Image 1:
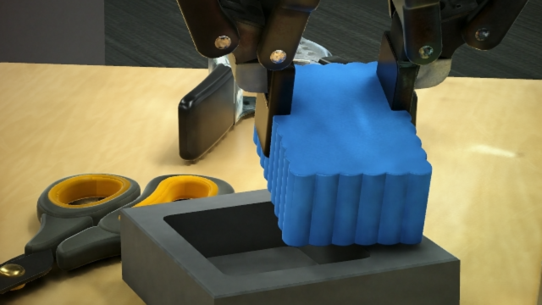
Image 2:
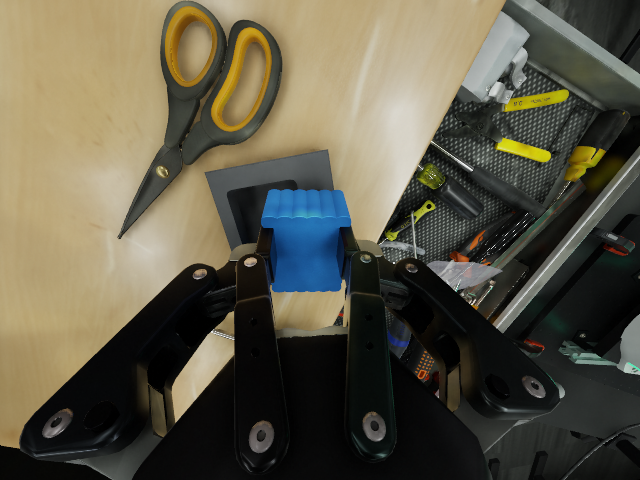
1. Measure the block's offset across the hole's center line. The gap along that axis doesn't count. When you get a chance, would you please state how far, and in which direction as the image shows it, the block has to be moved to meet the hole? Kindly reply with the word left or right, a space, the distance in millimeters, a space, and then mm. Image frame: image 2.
left 23.2 mm
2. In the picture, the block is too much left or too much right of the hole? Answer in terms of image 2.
Too much right
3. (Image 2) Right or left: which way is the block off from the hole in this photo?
It's off to the right.
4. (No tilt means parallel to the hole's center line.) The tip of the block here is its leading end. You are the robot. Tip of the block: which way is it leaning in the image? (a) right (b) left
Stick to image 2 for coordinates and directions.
b
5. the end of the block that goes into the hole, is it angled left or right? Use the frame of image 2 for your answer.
left
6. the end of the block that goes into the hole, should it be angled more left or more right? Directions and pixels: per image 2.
right
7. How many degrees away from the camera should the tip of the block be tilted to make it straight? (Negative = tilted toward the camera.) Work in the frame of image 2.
19.5°
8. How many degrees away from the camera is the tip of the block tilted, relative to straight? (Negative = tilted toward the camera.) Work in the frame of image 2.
-19.5°
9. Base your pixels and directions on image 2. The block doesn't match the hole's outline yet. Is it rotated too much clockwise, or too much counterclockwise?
It's rotated too much clockwise.
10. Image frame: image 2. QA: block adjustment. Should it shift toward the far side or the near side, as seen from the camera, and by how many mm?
Far side, 11.0 mm
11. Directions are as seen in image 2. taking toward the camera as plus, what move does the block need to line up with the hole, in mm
-11.0 mm
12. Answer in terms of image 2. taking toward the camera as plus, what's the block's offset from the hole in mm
+11.0 mm
